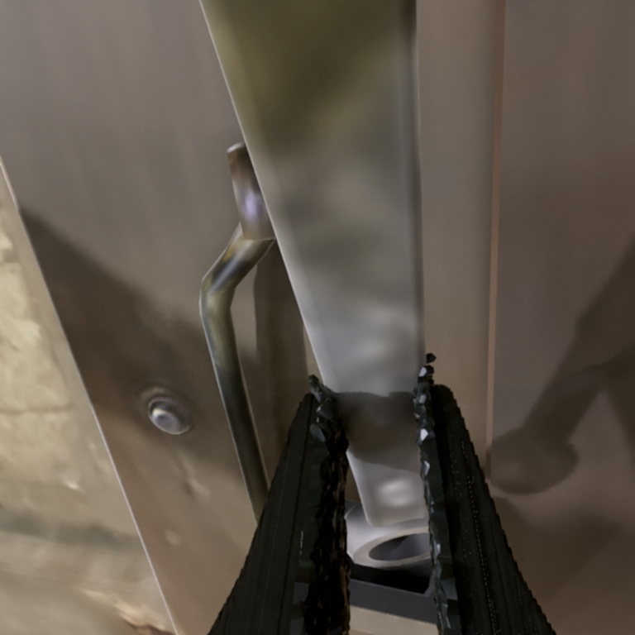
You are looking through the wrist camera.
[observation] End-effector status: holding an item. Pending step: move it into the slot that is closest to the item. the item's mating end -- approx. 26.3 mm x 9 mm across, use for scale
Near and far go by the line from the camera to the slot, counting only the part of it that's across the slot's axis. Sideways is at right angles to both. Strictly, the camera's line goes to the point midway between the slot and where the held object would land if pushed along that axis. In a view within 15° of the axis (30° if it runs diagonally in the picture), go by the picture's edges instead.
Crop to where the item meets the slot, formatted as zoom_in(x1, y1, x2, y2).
zoom_in(280, 325, 590, 635)
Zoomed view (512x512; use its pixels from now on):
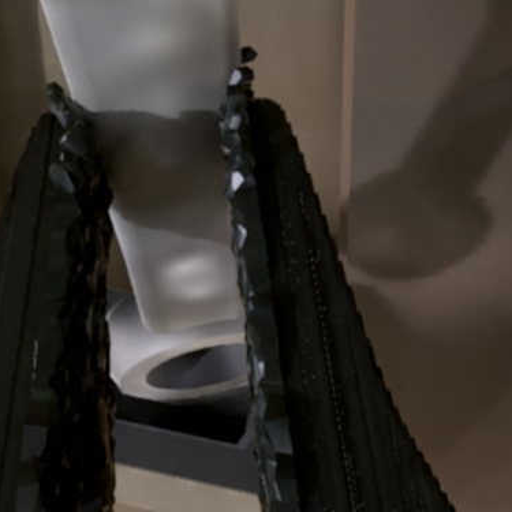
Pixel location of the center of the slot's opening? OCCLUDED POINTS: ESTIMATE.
(163, 396)
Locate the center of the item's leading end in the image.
(205, 363)
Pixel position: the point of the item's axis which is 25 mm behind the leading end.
(194, 305)
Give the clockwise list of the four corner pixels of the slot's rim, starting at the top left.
(89, 350), (253, 382), (242, 446), (75, 410)
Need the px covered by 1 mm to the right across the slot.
6.3
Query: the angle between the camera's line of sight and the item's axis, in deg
17
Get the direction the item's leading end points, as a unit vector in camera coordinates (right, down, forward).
[0.15, 0.55, 0.82]
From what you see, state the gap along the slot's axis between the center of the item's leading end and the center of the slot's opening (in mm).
18.7
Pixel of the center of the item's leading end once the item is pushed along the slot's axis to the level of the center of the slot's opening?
(219, 396)
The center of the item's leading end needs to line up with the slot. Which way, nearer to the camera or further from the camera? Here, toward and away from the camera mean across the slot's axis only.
further
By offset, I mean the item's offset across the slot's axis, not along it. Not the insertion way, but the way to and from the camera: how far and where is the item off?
3.8 mm too close to the camera
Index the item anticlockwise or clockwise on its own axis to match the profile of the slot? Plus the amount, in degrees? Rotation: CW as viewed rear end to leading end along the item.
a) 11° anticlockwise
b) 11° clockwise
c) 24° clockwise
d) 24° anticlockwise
c
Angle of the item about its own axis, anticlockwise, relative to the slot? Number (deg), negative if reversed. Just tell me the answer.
+24
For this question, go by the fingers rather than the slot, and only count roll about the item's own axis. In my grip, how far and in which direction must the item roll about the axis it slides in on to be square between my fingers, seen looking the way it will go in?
11° clockwise
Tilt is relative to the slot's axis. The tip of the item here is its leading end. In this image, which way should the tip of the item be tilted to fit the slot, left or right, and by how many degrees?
Right, 3 degrees
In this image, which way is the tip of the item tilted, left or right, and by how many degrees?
Left, 3 degrees
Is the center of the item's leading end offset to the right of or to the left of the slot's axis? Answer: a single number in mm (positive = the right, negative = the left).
+8.0
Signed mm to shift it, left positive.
8.0 mm
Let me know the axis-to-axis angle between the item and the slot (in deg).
3
